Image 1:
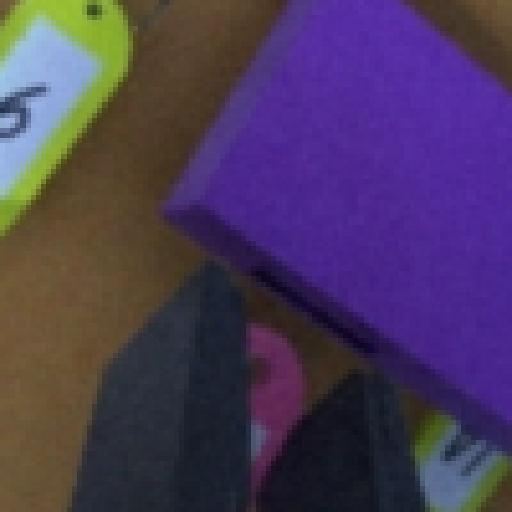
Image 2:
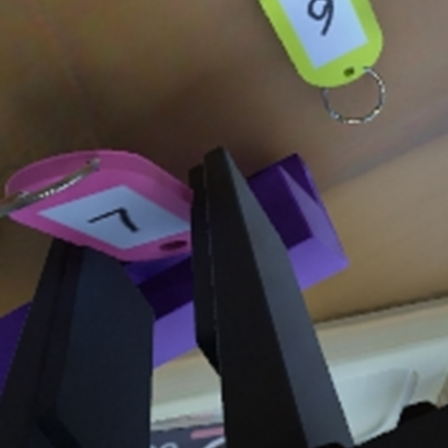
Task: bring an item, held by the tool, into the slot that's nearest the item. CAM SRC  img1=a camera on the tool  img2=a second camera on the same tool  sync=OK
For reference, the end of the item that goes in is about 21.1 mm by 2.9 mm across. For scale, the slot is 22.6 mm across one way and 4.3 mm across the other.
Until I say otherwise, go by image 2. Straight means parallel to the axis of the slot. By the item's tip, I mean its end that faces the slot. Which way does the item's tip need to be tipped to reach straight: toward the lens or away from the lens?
Away from the lens, by 3.3°.
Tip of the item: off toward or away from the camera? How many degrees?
Toward, 3.3°
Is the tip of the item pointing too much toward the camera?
Yes
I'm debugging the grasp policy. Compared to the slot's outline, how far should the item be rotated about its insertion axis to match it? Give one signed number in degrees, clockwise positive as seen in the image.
-12.1°
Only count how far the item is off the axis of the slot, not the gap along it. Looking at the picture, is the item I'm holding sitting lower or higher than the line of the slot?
higher
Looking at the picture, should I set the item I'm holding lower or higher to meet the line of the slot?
lower
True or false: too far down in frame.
False
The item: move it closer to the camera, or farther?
Farther
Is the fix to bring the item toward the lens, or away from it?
Away from the lens, 5 mm.
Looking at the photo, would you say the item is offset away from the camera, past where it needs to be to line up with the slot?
No
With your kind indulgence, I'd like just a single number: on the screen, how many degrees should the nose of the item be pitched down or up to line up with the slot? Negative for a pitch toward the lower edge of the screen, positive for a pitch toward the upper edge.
+1.8°
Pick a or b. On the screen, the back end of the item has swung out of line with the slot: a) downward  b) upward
b
